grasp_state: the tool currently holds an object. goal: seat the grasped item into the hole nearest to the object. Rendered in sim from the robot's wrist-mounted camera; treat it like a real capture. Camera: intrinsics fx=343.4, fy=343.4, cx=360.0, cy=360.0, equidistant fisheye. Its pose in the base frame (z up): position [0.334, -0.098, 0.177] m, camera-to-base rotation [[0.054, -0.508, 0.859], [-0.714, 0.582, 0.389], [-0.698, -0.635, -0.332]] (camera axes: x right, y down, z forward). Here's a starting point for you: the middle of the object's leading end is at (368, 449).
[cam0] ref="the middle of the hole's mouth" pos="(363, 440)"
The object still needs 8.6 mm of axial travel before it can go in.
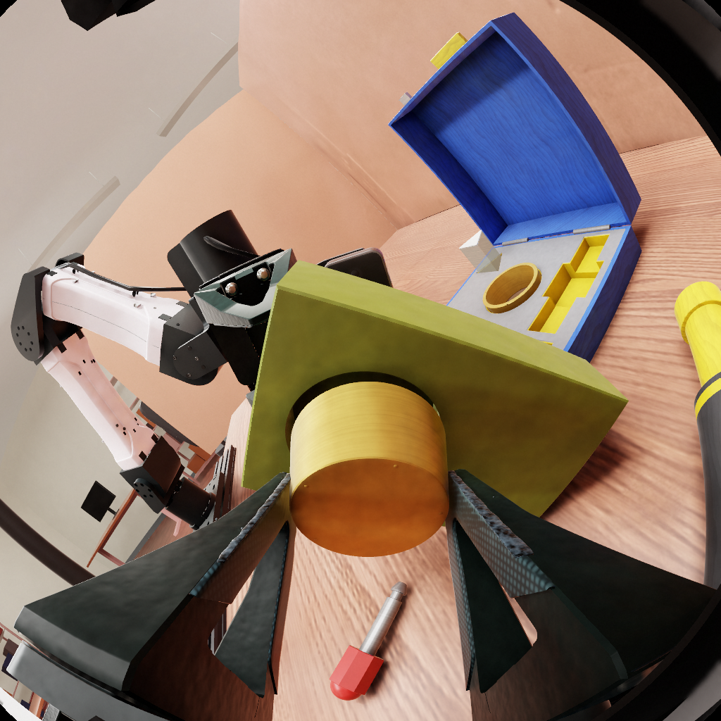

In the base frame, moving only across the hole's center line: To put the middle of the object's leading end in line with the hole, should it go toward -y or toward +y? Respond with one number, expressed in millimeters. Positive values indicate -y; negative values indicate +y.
-3.5
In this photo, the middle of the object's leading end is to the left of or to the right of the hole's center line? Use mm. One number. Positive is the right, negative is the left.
1.5
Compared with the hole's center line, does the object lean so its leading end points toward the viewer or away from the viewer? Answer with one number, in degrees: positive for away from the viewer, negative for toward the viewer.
2
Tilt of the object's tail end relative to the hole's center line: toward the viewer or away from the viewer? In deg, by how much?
2° toward
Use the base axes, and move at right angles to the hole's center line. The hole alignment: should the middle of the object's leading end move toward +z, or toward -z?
-z
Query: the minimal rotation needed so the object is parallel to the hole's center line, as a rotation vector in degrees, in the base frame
[0, -2, -1]
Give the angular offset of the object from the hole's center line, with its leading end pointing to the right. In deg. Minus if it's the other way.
1
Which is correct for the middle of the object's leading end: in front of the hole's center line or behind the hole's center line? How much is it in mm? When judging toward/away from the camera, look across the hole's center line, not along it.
3.5 mm in front
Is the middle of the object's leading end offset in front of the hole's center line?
Yes
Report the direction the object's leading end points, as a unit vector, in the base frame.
[0.99, 0.10, -0.04]
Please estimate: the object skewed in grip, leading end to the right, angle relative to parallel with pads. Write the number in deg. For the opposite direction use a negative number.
0
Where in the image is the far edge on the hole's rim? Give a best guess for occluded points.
(365, 491)
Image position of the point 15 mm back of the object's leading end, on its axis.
(368, 481)
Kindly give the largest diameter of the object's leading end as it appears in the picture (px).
154
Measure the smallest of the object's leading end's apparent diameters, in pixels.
119
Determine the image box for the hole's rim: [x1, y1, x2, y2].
[285, 371, 441, 491]
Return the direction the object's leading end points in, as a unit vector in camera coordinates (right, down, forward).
[0.01, -0.42, 0.91]
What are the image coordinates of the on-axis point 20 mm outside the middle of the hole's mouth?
(364, 482)
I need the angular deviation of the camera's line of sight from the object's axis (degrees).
40
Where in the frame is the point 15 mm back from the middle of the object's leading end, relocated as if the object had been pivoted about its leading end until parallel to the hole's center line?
(369, 482)
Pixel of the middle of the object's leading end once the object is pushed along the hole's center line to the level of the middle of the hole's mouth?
(367, 432)
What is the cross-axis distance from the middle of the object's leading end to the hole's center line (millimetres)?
3.8
